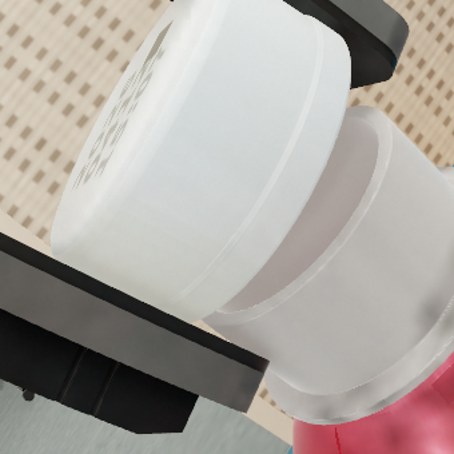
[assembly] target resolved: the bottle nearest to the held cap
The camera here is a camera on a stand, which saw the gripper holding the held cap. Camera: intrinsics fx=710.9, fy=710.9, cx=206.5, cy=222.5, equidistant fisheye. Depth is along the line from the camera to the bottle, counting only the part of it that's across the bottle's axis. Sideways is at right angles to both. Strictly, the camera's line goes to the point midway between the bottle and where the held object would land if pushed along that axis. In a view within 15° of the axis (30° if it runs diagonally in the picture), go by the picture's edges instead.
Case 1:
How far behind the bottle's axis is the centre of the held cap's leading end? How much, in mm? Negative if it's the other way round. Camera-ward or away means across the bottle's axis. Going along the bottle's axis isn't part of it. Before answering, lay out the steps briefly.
Leading end at (246, 172), bottle at (284, 209)
Gap along the axis ≈ 6.2 mm
Pushed straight on, it lands at (281, 203)
Its miss has a component of 5.9 px away from the viewer
Scale that way ≈ 3.18 px/mm
Offset = 5.9 / 3.18 = 1.9 mm
So: 1.9
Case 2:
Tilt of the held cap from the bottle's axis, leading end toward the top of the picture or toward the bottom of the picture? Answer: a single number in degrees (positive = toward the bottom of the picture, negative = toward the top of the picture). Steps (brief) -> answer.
Leading end at (246, 172)
10 mm back along its center line: (176, 133)
If it were straight, that would be at (185, 120)
The difference has a component of 15.0 px toward the bottom of the picture
At about 8.48 px/mm, that's 15.0 / 8.48 = 1.8 mm
Its rear end leans asin(1.8 / 10) = 10° that way, so its leading end points toward the top of the picture
So: -10
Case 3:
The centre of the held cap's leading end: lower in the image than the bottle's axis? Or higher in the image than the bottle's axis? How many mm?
0.3 mm higher
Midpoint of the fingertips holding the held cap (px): (266, 191)
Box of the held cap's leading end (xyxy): [160, 32, 352, 324]
